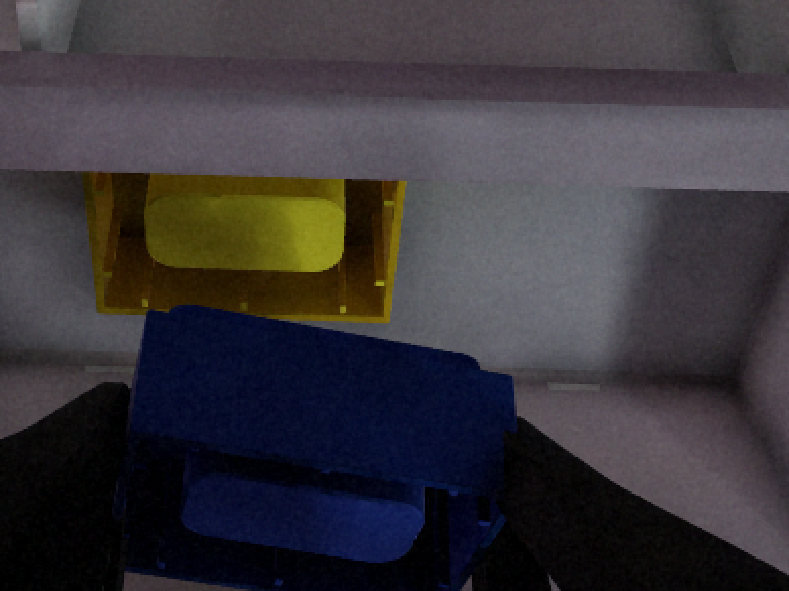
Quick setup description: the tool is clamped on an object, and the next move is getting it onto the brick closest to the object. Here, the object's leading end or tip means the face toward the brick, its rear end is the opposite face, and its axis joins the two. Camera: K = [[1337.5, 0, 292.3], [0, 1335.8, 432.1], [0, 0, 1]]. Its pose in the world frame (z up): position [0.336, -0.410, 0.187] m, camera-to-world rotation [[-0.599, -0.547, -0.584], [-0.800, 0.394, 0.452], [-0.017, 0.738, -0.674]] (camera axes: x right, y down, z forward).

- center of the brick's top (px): (243, 243)
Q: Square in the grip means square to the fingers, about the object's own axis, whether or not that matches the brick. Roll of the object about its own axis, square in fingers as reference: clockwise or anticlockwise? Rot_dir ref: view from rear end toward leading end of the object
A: clockwise
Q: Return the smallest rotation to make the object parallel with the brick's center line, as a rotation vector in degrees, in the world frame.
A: [4, 3, 0]
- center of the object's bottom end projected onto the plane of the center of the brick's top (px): (309, 242)
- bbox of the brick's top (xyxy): [77, 151, 410, 324]
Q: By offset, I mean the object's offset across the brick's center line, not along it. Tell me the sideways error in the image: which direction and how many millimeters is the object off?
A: Right, 10 mm
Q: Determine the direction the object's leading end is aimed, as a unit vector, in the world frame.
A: [0.06, -0.08, -1.00]
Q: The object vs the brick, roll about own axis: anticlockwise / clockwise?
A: clockwise
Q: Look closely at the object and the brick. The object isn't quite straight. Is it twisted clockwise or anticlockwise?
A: clockwise
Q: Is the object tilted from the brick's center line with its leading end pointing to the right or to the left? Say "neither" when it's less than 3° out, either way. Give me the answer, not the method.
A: neither
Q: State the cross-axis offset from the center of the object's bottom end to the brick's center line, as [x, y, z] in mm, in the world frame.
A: [5.9, 8.2, 0.0]
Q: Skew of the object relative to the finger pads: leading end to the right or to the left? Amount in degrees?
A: 0.1° left
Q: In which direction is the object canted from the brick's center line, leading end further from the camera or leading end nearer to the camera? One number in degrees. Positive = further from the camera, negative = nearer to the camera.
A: -5.4
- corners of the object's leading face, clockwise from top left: (169, 297), (487, 356), (426, 468), (141, 419)
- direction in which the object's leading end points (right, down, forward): [0.04, -0.80, 0.60]
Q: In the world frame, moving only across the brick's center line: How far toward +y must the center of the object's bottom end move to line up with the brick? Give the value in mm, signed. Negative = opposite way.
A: +8
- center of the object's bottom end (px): (307, 389)
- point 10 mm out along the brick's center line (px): (240, 286)
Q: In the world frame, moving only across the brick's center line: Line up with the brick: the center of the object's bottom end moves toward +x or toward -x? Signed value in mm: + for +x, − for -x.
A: +6
